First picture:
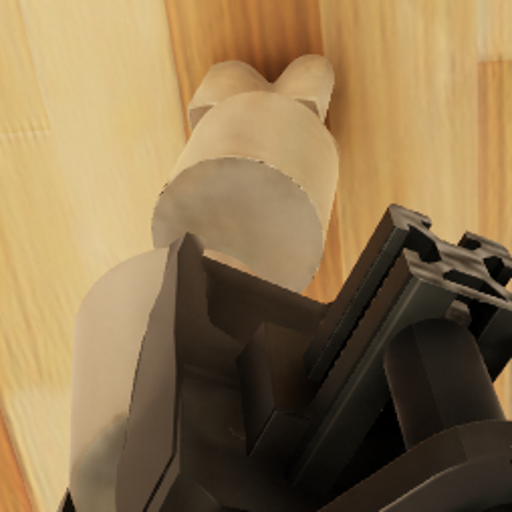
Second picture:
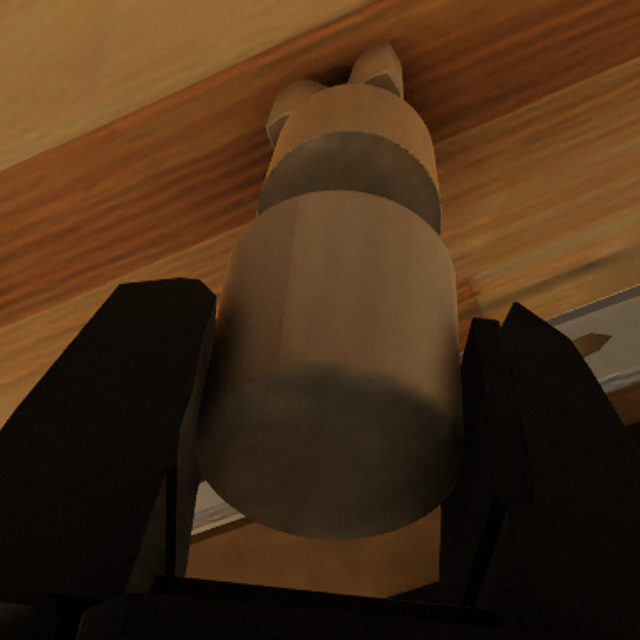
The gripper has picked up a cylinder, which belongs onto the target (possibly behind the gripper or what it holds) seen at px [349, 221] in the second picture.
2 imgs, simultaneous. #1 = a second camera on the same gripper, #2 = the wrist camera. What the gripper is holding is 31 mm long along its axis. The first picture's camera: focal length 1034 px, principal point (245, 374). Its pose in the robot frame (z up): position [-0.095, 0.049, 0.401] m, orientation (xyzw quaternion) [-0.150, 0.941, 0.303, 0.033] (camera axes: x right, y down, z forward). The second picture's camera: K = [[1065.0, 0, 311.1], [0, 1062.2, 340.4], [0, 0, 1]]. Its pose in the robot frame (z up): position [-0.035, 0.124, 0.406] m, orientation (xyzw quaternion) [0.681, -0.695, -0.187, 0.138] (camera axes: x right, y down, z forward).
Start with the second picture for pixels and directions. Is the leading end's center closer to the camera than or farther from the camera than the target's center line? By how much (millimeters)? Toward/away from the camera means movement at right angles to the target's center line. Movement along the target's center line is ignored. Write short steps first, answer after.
The second picture: leading end at (340, 279), target at (349, 221)
The first picture: leading end at (178, 331), target at (236, 239)
Let g be the gap along the axis, d the offset away from the second picture's camera, and s the offset to the right in the second picture
s ≈ -0.4 mm
In the second picture it looks 7.5 mm out along the axis: 0.35 g + 0.94 d = 7.5
In the first picture it looks 14.6 mm out along the axis: 0.48 g + 0.06 d - 0.88 s = 14.6
Solving: g = 30.1 mm, d = -3.2 mm
Final answer: closer, 3.2 mm

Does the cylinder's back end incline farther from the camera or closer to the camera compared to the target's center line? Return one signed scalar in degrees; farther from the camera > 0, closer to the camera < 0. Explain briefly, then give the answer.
Leading end at (340, 279)
30 mm back along its center line: (328, 458)
If it were straight, that would be at (329, 396)
The difference has a component of 67.5 px farther from the camera
At about 8.21 px/mm, that's 67.5 / 8.21 = 8.2 mm
Its back end leans asin(8.2 / 30) = 16° that way, so its leading end points closer to the camera
Final answer: 16

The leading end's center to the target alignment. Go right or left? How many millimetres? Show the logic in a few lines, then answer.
Leading end at (340, 279), target at (349, 221)
Gap along the axis ≈ 30.4 mm
Pushed straight on, it lands at (348, 201)
Its miss has a component of 2.6 px left
Scale that way ≈ 6.53 px/mm
Offset = 2.6 / 6.53 = 0.4 mm
Final answer: right, 0.4 mm

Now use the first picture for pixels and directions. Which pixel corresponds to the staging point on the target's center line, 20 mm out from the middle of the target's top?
(214, 300)

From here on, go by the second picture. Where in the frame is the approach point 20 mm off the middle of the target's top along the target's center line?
(344, 271)

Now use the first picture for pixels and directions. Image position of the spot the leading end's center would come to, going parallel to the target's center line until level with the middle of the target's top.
(217, 233)
